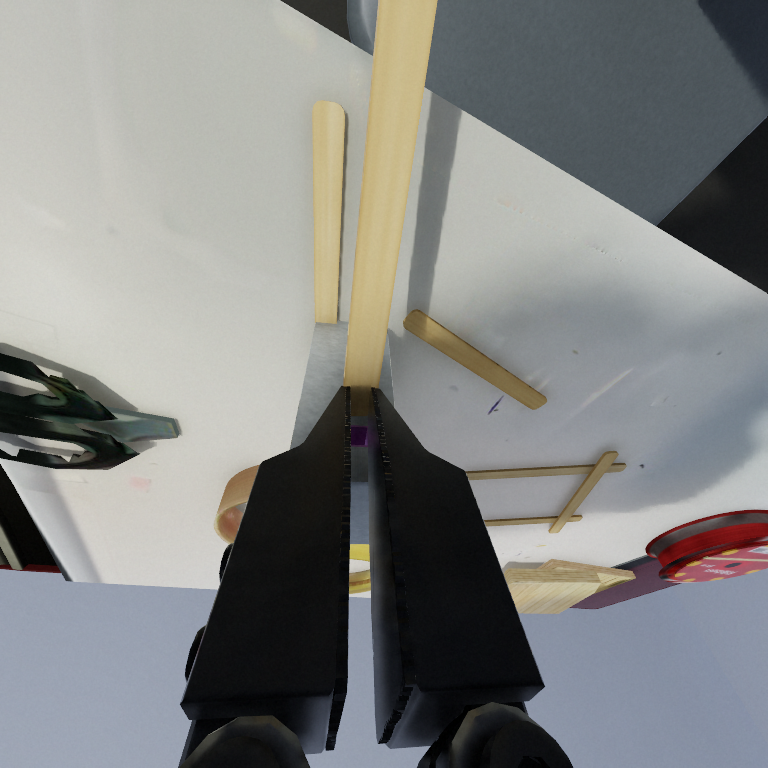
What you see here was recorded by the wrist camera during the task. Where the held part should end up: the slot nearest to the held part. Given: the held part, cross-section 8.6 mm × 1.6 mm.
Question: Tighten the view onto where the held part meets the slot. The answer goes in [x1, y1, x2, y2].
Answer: [270, 310, 450, 490]
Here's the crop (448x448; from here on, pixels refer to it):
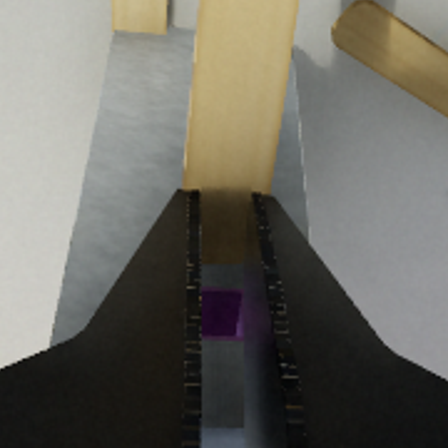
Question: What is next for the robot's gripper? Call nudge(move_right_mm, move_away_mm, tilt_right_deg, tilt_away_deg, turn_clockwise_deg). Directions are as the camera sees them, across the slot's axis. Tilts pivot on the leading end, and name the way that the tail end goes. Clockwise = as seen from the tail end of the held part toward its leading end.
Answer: nudge(-3.1, 0.3, 0, -14, 7)
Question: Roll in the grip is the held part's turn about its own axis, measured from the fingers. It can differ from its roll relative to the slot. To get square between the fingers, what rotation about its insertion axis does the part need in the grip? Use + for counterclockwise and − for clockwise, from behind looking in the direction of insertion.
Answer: -7.2°
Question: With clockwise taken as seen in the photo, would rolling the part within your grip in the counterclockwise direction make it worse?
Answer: Yes
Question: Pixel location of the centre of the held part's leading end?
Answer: [217, 260]
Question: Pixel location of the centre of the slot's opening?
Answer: [183, 311]
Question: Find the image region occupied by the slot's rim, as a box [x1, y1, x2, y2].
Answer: [119, 286, 242, 337]
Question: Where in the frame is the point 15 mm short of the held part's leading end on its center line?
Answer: [233, 129]
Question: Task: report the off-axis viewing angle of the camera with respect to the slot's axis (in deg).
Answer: 38.5
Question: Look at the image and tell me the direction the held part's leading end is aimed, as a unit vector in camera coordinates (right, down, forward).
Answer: [-0.14, 0.87, 0.47]
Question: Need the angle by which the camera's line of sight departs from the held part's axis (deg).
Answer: 55.9
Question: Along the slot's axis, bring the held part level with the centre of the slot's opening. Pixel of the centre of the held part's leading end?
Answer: [210, 315]
